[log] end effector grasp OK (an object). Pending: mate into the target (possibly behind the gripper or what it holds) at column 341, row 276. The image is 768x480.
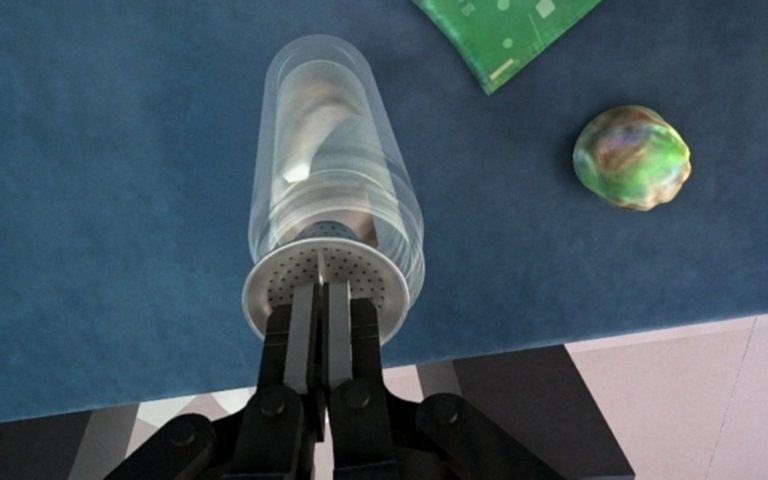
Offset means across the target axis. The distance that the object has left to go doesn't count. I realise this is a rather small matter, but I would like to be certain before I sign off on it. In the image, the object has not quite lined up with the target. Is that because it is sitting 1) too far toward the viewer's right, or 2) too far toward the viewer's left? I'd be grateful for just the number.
2
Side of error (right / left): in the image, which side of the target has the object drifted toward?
Left
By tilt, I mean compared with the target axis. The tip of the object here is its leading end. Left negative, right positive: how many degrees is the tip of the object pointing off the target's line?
4°
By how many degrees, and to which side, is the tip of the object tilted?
4° to the right
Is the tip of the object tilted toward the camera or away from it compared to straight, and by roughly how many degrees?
Toward the camera, 5°
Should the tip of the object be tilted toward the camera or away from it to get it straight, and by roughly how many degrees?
Away from the camera, 5°
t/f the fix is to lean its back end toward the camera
true
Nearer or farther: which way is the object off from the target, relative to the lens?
Nearer
